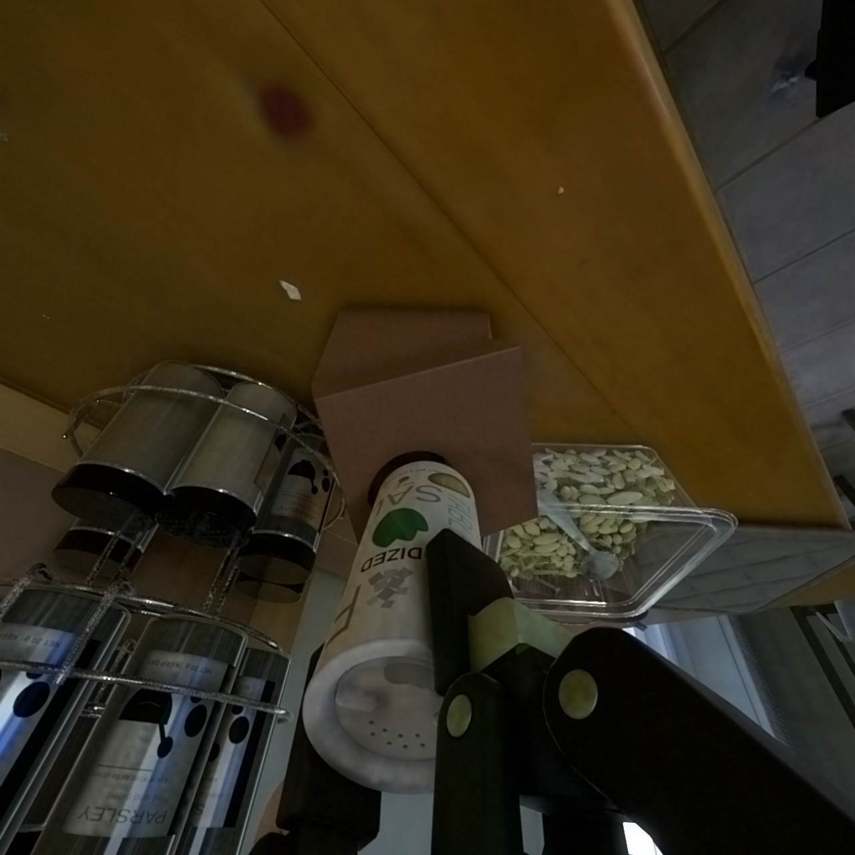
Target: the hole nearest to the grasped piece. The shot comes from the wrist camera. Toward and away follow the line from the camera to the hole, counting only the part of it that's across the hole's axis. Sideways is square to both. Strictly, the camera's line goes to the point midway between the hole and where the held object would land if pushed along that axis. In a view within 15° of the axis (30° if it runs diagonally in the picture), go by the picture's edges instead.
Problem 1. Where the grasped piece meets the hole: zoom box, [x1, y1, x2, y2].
[240, 270, 730, 760]
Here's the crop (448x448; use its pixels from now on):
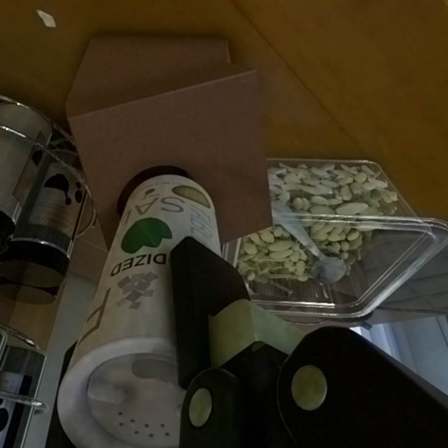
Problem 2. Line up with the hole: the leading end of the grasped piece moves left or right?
Left
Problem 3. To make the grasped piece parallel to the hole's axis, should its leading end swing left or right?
Left
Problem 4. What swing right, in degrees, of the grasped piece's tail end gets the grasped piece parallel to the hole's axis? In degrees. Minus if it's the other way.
17
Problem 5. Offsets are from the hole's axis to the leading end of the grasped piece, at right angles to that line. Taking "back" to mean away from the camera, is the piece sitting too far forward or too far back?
too far back
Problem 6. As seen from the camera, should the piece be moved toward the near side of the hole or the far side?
near
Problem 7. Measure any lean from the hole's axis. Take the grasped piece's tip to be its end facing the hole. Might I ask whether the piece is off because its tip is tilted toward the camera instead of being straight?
No
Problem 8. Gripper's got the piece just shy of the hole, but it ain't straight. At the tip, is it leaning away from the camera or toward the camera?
Away
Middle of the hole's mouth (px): (160, 206)
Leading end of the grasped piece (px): (170, 214)
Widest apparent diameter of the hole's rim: 88 px
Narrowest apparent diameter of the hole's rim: 75 px
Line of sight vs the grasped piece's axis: 28 degrees
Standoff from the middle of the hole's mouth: 8.4 mm
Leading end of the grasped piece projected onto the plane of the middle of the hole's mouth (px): (165, 206)
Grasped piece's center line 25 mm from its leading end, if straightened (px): (188, 244)
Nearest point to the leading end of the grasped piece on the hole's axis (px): (165, 214)
